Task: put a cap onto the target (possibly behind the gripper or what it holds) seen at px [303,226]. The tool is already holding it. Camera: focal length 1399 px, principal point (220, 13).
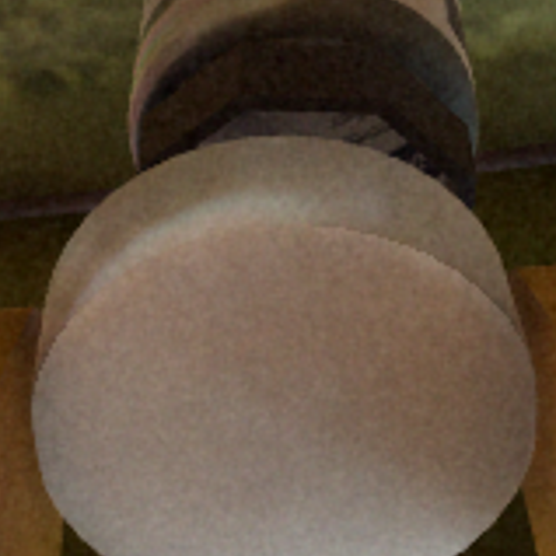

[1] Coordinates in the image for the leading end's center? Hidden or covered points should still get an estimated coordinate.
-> (277, 329)
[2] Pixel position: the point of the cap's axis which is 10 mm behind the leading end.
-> (284, 431)
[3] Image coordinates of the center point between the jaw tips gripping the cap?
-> (279, 348)
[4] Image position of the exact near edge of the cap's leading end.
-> (273, 131)
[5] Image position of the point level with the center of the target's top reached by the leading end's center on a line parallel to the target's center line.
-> (278, 219)
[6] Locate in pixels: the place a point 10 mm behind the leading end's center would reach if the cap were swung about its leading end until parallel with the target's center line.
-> (276, 445)
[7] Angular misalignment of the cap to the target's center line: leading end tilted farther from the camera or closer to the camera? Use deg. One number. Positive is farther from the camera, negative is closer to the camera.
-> 8
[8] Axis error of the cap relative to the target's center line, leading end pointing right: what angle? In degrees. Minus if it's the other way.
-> -3
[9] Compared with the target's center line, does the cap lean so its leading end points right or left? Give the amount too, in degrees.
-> 3 deg left
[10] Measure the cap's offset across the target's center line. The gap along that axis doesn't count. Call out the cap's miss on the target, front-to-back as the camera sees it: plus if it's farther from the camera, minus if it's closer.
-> -0.8 mm
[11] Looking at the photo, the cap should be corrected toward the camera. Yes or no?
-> No
